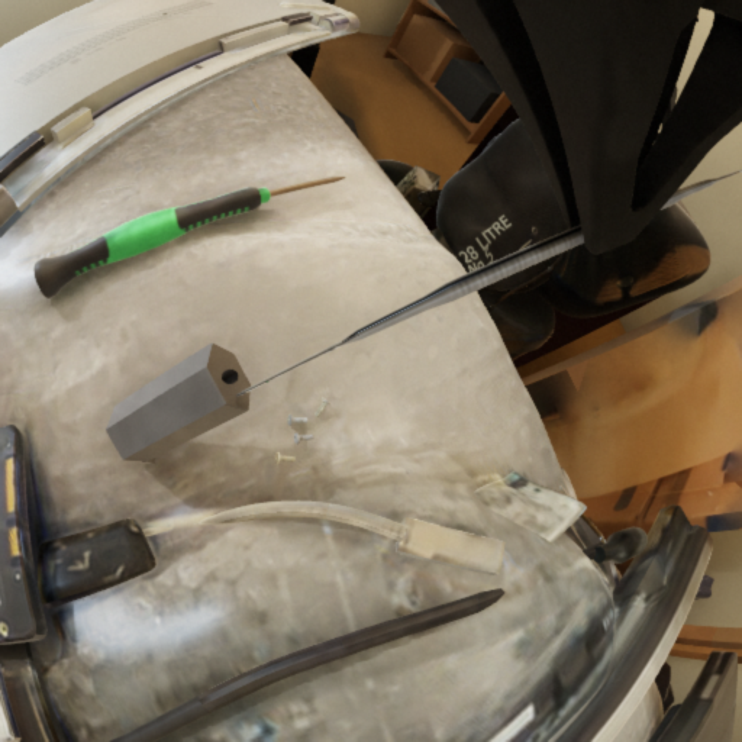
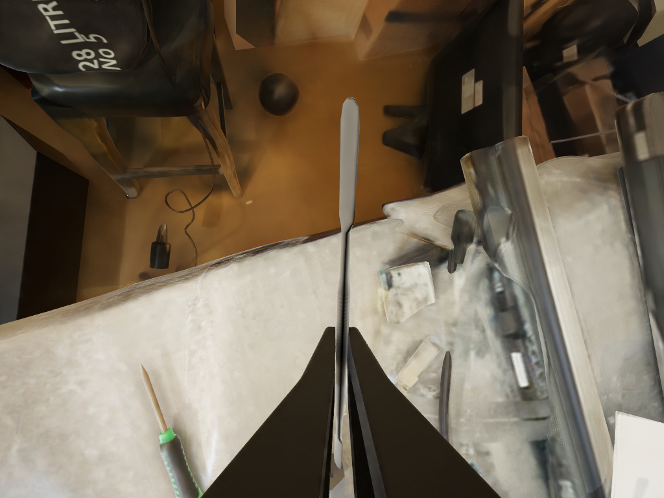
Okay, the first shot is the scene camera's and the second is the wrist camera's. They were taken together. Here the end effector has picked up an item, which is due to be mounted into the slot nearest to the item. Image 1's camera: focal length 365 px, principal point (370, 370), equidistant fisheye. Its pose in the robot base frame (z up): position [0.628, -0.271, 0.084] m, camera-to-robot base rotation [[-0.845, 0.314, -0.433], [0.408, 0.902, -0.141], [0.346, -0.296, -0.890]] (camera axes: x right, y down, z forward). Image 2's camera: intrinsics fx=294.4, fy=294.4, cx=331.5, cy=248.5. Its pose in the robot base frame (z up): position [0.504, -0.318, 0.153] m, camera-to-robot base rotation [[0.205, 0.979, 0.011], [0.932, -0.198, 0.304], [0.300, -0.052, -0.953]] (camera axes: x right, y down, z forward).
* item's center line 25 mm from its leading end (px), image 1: (328, 349)
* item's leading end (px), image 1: (237, 395)
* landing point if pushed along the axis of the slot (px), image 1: (236, 396)
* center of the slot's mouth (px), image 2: (328, 469)
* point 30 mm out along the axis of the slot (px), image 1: (338, 319)
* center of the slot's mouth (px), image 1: (230, 376)
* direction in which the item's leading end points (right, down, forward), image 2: [0.00, 0.84, 0.54]

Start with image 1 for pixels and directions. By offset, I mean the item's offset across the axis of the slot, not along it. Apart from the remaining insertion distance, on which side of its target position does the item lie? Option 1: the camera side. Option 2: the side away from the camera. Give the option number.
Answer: 1

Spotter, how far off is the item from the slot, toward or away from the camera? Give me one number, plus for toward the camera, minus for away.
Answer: +2.1 mm
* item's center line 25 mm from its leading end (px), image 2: (338, 443)
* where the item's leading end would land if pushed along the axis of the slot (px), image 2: (337, 466)

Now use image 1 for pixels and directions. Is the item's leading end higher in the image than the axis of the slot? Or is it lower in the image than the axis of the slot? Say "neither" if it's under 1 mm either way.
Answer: lower

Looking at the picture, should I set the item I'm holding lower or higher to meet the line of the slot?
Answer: higher
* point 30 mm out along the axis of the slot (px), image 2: (327, 441)
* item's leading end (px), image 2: (337, 466)

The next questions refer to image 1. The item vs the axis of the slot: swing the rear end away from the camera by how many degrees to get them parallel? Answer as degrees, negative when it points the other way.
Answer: 0.5
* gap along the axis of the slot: 0.5 mm
